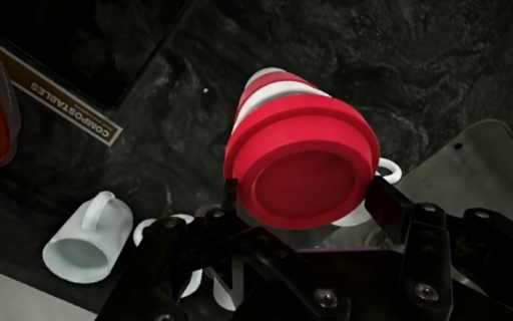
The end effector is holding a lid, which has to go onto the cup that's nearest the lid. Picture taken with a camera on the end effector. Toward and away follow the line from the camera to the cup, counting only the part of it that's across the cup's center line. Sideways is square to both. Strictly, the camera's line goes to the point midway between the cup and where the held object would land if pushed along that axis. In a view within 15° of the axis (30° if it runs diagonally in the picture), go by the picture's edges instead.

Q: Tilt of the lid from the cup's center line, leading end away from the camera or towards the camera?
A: towards
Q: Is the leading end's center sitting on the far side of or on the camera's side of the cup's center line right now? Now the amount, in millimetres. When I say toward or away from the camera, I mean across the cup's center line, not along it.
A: camera's side, 2 mm
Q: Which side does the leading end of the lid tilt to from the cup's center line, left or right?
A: right
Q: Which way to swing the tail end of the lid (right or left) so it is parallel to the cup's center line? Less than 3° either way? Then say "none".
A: right
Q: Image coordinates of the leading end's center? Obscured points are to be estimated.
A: x=297, y=158
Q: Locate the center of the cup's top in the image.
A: x=292, y=151
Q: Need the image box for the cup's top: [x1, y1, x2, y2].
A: [230, 88, 354, 202]
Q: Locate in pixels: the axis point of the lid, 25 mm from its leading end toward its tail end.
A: x=304, y=186
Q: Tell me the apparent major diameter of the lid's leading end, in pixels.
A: 147 px
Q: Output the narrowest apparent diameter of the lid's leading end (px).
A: 108 px
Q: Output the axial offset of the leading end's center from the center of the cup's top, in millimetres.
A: 16 mm
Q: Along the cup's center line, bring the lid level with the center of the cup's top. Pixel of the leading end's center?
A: x=293, y=148
